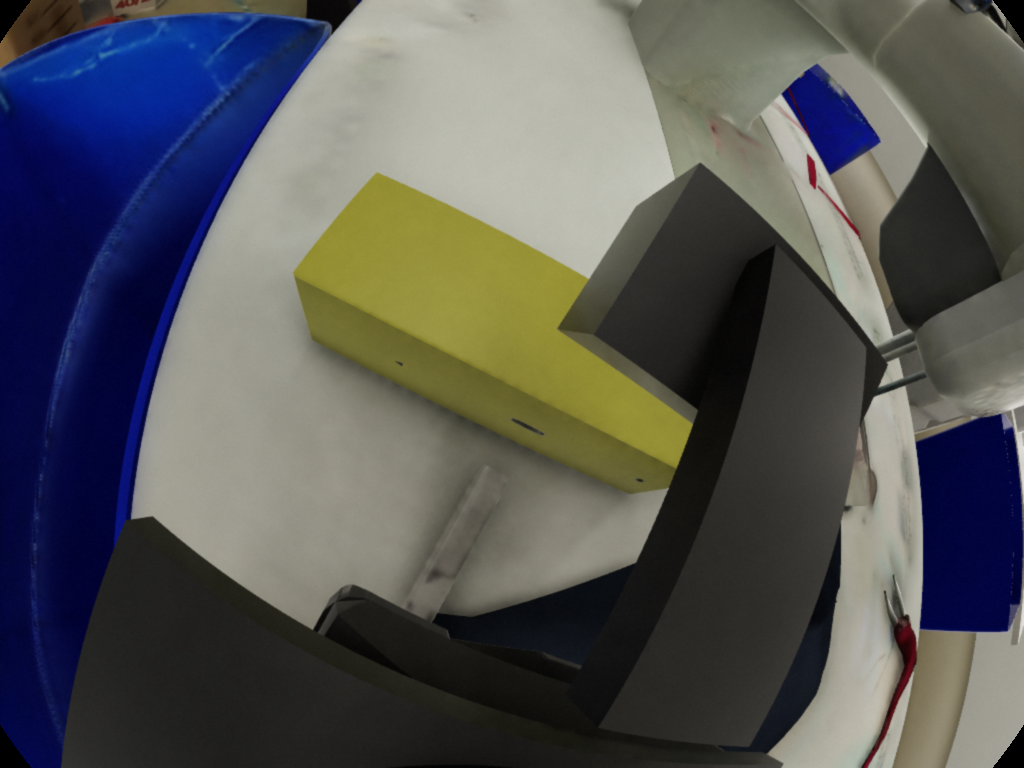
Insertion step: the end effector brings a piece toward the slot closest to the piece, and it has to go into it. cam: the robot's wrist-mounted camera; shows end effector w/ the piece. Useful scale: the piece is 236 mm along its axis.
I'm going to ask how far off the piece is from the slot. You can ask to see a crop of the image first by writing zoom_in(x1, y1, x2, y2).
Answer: zoom_in(410, 370, 660, 620)
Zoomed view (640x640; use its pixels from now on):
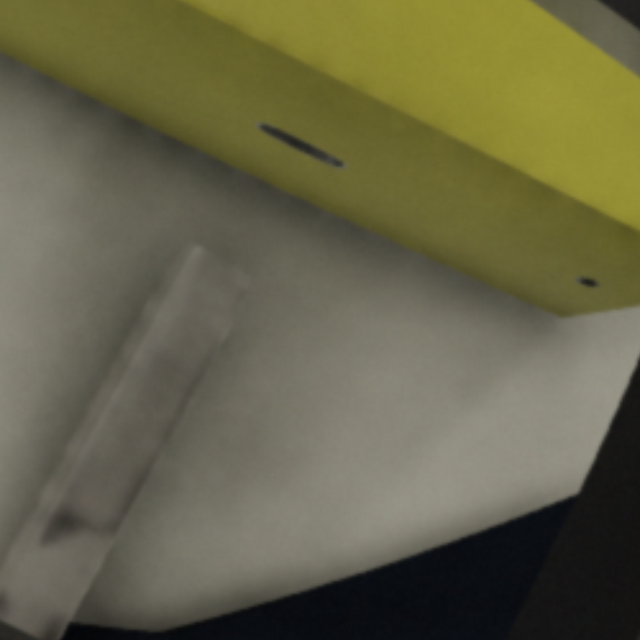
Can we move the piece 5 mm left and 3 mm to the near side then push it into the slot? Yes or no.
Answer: No. That move goes the wrong way. Tilt the piece's rear end 6° right and 2° to the near side, pivoting on its leading end. Move the piece 5 mm right and 3 mm to the near side. Then push it straight in.
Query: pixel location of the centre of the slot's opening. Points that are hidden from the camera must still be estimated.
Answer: (301, 145)
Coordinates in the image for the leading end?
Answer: (219, 258)
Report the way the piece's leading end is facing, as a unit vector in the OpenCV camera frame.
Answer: [0.46, -0.82, 0.35]
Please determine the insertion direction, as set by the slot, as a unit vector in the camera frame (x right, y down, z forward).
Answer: [0.36, -0.84, 0.40]
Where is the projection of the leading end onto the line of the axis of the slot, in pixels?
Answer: (253, 267)
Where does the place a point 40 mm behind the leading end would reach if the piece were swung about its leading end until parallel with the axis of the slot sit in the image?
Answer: (105, 535)
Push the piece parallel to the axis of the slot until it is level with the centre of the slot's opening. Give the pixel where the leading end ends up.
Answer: (267, 139)
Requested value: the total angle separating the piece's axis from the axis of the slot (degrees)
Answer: 7°
